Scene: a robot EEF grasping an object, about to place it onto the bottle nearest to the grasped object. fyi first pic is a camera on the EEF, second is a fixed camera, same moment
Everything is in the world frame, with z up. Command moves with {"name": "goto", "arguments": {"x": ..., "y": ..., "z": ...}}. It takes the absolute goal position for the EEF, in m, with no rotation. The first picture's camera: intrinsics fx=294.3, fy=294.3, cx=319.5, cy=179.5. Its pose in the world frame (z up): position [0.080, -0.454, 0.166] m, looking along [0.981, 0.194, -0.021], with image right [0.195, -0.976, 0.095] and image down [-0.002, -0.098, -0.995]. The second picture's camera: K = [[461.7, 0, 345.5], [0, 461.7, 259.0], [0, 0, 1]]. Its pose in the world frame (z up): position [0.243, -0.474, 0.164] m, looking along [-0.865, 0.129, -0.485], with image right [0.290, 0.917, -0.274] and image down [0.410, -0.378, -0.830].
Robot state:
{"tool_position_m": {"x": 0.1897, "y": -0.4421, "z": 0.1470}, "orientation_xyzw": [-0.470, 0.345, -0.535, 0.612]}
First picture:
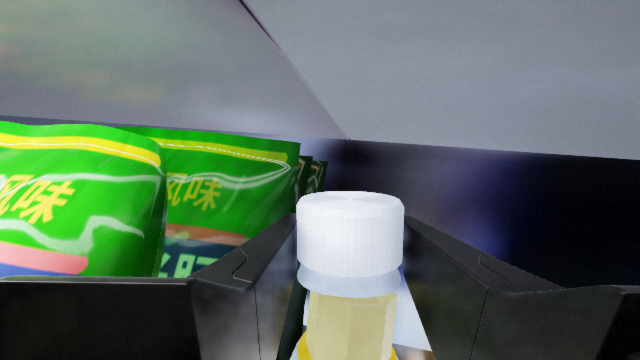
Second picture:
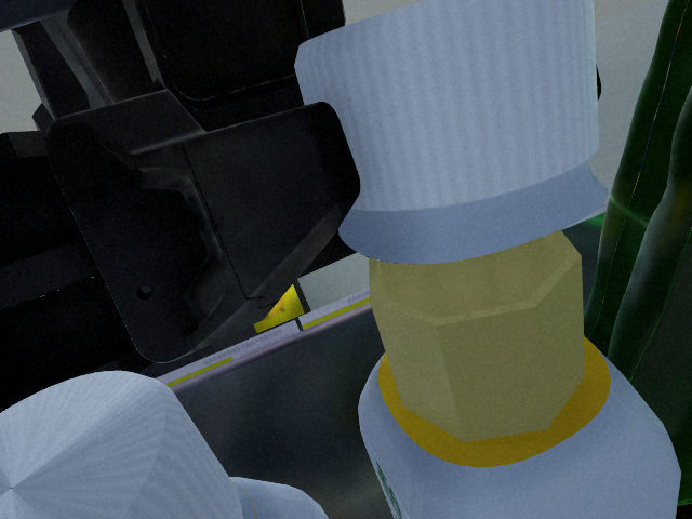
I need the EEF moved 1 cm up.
{"name": "goto", "arguments": {"x": 0.1897, "y": -0.4421, "z": 0.1570}}
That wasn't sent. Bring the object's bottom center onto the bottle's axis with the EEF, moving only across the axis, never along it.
{"name": "goto", "arguments": {"x": 0.1925, "y": -0.4442, "z": 0.1470}}
